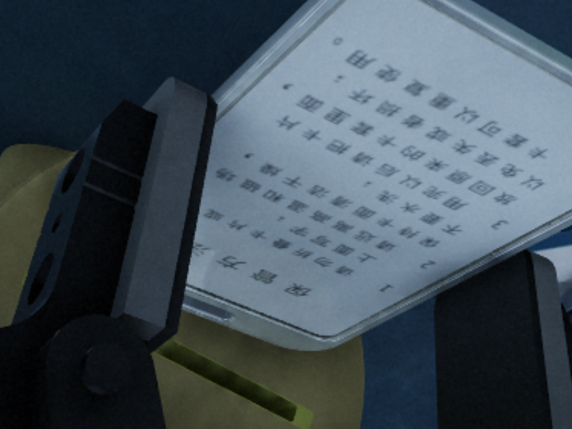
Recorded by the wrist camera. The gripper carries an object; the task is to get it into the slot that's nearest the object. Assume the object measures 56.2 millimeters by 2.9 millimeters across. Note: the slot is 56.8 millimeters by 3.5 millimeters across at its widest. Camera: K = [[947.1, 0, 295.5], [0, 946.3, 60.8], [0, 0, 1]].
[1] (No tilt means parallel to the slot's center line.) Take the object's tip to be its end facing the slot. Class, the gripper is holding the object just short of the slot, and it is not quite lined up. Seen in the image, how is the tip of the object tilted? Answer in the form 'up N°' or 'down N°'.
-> down 5.5°
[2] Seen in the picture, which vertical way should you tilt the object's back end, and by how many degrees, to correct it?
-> Down, 5.5°
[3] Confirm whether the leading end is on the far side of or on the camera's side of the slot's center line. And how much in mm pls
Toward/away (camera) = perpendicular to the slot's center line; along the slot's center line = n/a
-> Far side, 2.9 mm
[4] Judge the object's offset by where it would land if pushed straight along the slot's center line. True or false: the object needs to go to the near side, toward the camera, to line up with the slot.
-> True
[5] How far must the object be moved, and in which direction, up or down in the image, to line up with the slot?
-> 6.6 mm down
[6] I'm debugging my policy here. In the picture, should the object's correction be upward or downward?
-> Downward
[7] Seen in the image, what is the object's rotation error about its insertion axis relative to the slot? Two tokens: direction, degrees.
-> anticlockwise 7.6
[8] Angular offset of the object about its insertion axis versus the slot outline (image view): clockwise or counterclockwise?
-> counterclockwise
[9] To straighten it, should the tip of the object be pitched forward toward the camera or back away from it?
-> The tip should be pitched back away from the camera.
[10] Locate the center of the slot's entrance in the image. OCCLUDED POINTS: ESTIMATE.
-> [174, 352]
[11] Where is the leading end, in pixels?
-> [190, 306]
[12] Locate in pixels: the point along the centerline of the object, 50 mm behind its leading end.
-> [342, 201]
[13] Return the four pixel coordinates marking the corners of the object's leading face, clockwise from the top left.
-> [81, 256], [293, 338], [291, 352], [77, 271]
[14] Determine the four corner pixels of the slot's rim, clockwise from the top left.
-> [48, 276], [297, 405], [292, 422], [39, 293]
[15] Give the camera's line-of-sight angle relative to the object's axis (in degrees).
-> 33.5°
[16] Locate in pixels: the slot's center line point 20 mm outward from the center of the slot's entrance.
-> [219, 334]
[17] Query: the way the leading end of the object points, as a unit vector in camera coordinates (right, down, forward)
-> [-0.54, 0.50, 0.68]
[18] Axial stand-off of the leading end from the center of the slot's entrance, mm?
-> 7.7 mm
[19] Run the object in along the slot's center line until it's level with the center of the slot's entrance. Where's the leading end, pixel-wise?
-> [174, 314]
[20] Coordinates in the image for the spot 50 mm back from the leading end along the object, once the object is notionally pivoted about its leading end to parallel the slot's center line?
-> [327, 241]
